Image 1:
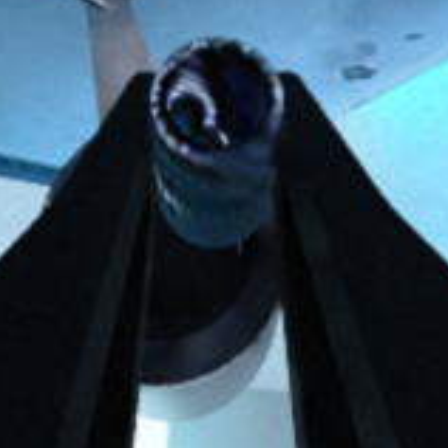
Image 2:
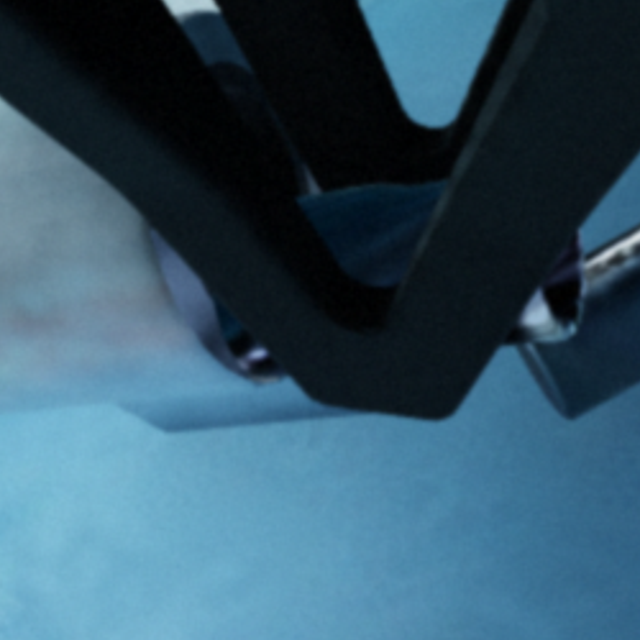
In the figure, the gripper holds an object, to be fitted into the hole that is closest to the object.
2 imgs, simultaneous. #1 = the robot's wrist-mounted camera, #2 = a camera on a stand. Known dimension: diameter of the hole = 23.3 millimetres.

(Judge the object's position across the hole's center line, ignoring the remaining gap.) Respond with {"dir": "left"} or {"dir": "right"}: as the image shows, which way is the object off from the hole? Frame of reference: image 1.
{"dir": "right"}
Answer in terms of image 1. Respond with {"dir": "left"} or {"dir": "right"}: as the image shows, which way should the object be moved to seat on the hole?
{"dir": "left"}
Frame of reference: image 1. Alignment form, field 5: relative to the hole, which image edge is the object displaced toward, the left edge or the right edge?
Right edge
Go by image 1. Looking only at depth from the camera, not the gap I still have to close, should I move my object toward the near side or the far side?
Toward the near side.
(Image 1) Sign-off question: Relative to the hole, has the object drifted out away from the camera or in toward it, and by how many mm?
Out away from the camera, 6 mm
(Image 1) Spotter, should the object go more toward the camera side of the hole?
Yes
